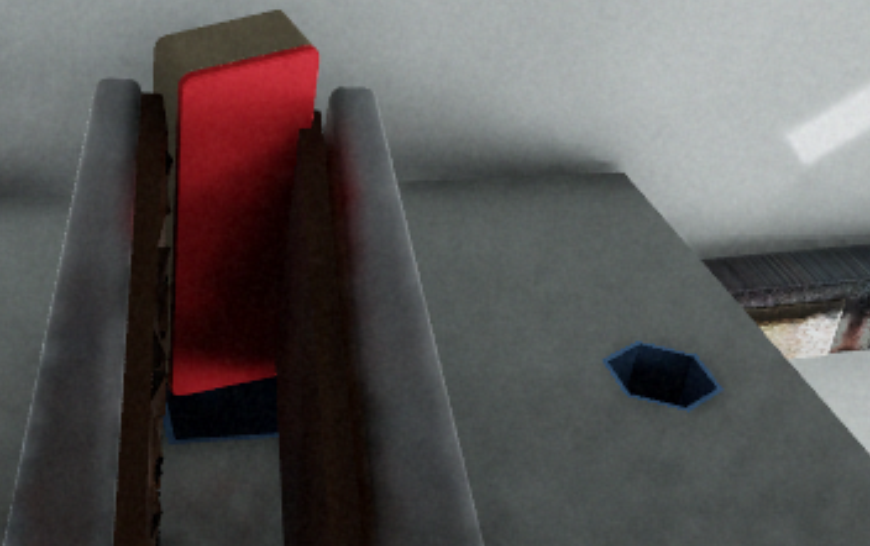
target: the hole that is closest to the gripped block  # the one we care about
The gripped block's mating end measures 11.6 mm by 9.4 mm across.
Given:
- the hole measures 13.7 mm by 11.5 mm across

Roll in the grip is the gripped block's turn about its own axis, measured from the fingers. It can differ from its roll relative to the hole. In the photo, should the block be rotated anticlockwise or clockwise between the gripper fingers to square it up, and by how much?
It should be rotated 16° clockwise between the fingers.

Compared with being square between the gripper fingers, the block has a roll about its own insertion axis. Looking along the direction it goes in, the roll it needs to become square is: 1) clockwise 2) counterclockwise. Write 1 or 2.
1

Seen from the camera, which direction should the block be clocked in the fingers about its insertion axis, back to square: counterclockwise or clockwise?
clockwise

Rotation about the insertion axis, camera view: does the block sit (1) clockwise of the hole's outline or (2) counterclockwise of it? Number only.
2

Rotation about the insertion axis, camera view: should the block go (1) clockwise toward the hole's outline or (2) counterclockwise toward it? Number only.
1

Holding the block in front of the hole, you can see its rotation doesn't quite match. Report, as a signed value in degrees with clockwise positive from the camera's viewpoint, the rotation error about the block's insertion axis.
-7 degrees

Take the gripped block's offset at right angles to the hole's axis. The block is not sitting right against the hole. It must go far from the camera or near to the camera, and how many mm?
Far from the camera, by 5.2 mm.

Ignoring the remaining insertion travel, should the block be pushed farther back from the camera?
Yes.

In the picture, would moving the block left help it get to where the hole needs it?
No
